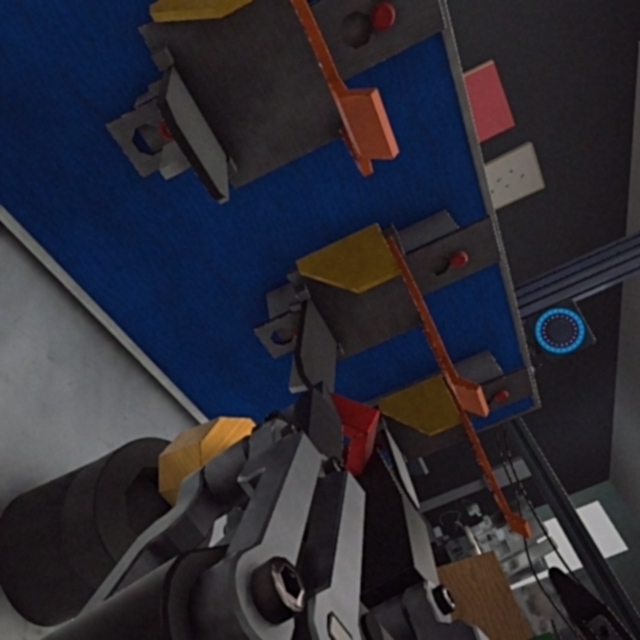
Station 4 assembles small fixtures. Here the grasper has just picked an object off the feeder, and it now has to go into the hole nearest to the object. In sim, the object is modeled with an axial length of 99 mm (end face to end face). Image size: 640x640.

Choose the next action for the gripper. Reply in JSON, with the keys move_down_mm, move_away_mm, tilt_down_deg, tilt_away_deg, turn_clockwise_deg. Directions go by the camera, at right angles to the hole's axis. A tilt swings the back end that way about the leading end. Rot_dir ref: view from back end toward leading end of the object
{"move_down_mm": 6.5, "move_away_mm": -0.1, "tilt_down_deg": -5, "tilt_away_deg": 11, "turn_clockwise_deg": 0}
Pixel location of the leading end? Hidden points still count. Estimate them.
[195, 473]
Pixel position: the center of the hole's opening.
[160, 505]
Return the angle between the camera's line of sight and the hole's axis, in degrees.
38.0
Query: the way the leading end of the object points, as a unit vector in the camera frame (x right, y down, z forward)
[-0.68, 0.34, 0.65]
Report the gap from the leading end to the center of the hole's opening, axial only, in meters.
0.027
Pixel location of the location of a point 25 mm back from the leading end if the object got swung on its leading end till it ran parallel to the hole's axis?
[236, 454]
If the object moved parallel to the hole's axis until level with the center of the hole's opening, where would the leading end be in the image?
[155, 491]
